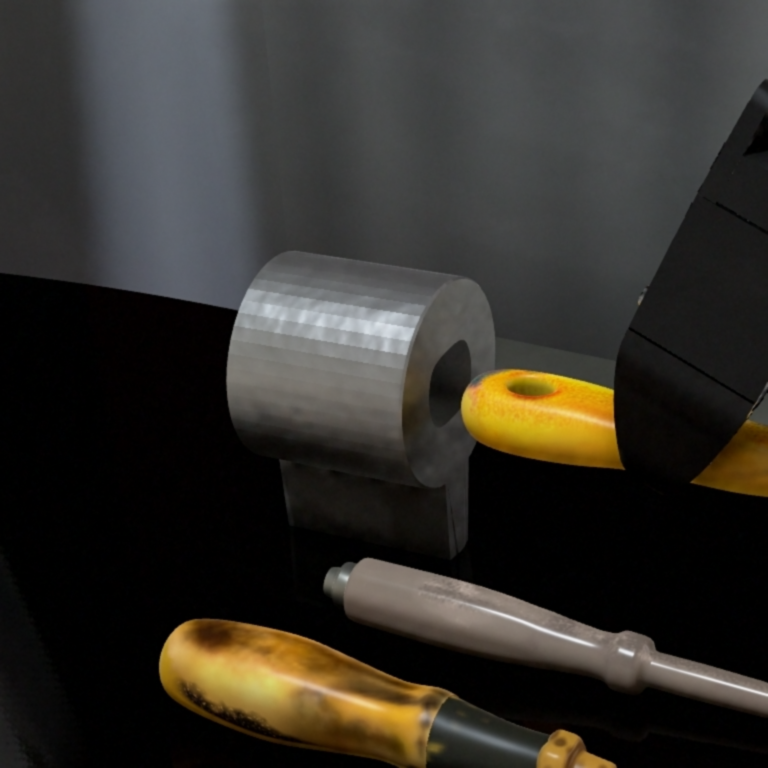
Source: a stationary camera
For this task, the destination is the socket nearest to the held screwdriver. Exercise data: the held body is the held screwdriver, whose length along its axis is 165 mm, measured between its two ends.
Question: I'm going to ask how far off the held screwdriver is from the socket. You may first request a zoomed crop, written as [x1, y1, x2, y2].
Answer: [350, 130, 680, 460]
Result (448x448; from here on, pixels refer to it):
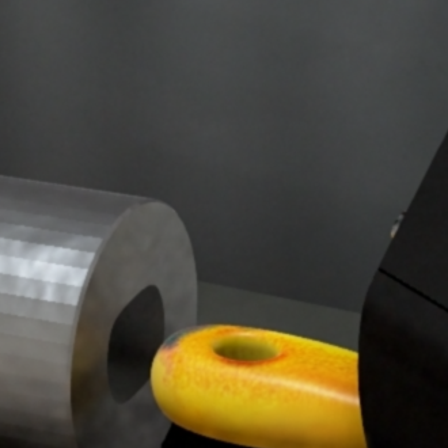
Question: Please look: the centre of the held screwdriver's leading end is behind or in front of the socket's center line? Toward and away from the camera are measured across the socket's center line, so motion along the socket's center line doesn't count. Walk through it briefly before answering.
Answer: Leading end at (153, 367), socket at (136, 344)
Gap along the axis ≈ 6.8 mm
Pushed straight in, it lands at (114, 360)
Its miss has a component of 18.5 px toward the viewer
Scale that way ≈ 2.6 px/mm
Offset = 18.5 / 2.6 = 7.1 mm
Answer: In front
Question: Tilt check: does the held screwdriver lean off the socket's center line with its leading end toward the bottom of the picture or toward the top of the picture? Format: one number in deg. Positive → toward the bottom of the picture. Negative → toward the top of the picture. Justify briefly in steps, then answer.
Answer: Leading end at (153, 367)
30 mm back along its center line: (328, 402)
If it were straight, that would be at (330, 399)
The difference has a component of 3.3 px toward the bottom of the picture
At about 6.54 px/mm, that's 3.3 / 6.54 = 0.5 mm
Its rear end leans asin(0.5 / 30) = 1° that way, so its leading end points toward the top of the picture
Answer: -1
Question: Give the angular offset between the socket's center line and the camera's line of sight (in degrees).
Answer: 66
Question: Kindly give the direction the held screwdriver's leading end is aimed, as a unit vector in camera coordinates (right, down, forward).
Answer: [-0.88, -0.17, 0.45]
